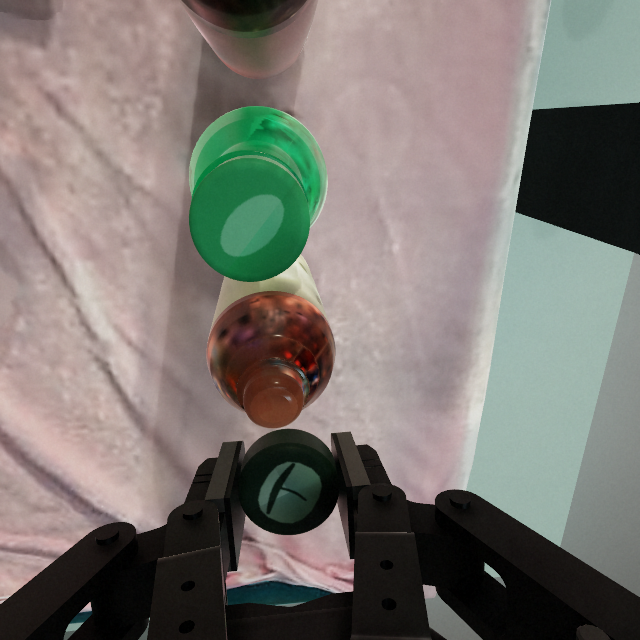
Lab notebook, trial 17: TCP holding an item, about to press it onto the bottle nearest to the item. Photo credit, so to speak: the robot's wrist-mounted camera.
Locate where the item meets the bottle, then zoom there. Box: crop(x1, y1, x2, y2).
crop(190, 350, 390, 550)
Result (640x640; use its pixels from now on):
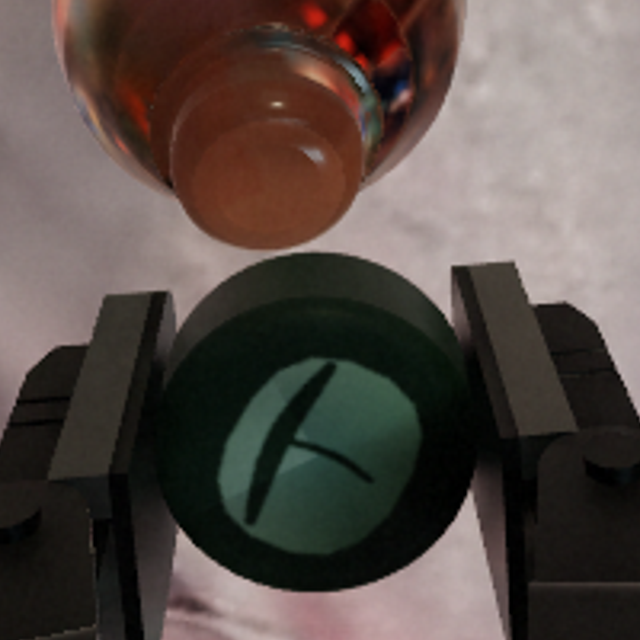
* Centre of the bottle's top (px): [269, 188]
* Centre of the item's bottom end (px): [318, 382]
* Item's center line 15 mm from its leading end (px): [321, 455]
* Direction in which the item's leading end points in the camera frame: [-0.09, -0.13, 0.99]
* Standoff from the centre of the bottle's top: 42 mm
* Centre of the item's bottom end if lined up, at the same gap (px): [275, 419]
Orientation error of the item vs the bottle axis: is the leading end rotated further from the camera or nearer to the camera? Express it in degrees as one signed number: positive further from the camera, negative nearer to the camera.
+16
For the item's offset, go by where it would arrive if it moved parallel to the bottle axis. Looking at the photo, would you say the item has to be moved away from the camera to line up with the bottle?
Yes
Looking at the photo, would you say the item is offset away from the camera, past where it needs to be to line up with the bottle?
No
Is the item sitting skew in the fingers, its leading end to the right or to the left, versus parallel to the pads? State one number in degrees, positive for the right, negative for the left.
0
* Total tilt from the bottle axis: 16°
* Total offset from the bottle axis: 6 mm
